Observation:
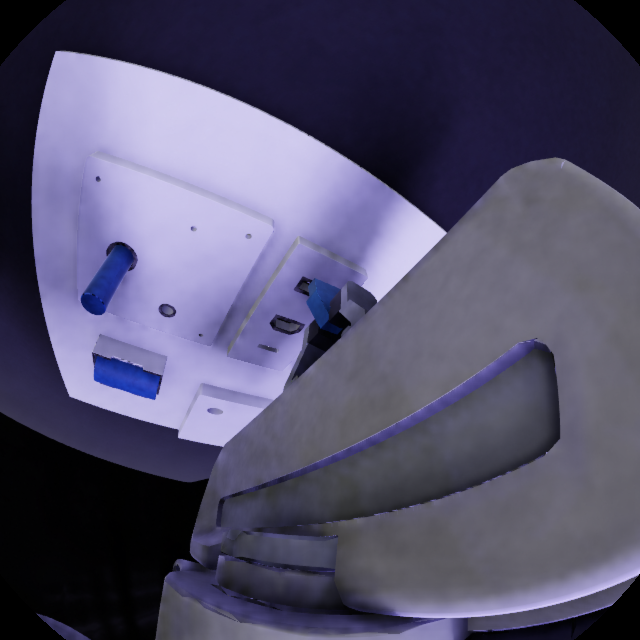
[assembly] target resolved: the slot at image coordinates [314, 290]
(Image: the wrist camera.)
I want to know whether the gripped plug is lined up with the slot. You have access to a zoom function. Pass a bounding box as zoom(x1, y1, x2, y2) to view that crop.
zoom(270, 210, 410, 350)
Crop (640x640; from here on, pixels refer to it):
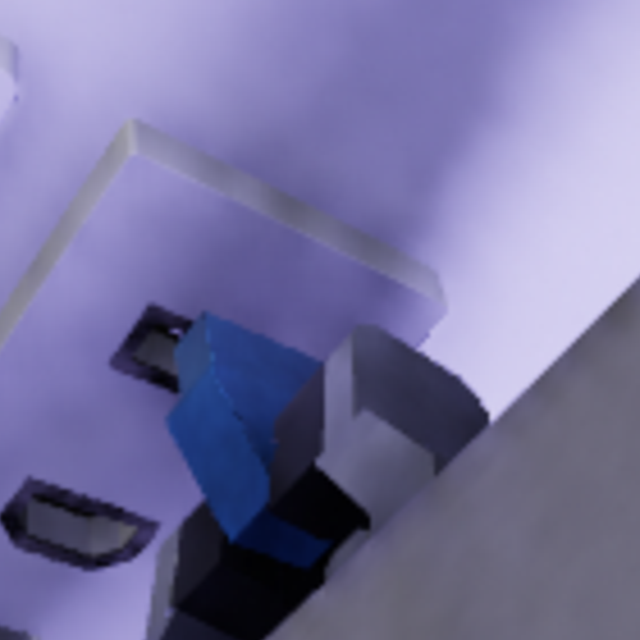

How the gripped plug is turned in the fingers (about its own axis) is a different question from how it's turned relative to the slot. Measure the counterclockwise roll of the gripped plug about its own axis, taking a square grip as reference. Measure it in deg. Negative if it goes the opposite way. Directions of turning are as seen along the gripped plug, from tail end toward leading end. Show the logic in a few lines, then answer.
Across its leading end, its midline runs from (188, 330) to (320, 385)
Square in the fingers, that would run from (188, 329) to (320, 385)
So it's rolled about 1° counterclockwise
So: +1

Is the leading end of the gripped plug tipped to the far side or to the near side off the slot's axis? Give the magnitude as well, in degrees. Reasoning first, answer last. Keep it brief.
Leading end at (256, 358)
20 mm back along its center line: (282, 482)
If it were straight, that would be at (279, 481)
The difference has a component of 1.2 px to the far side
At about 6.47 px/mm, that's 1.2 / 6.47 = 0.2 mm
Its tail end leans asin(0.2 / 20) = 1° that way, so its leading end points to the near side
So: 1 degree to the near side

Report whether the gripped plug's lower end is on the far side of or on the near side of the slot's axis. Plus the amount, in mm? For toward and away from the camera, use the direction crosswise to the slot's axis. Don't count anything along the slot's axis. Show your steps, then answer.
Leading end at (256, 358), slot at (205, 366)
Gap along the axis ≈ 18.6 mm
Pushed straight in, it lands at (238, 263)
Its miss has a component of 96.5 px to the near side
Scale that way ≈ 5.88 px/mm
Offset = 96.5 / 5.88 = 16.4 mm
So: 16.4 mm to the near side

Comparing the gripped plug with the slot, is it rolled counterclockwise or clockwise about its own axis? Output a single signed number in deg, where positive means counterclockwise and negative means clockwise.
0
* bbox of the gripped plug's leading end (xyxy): [173, 310, 336, 402]
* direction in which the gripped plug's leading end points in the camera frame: [-0.12, -0.73, 0.67]
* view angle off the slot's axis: 41 degrees
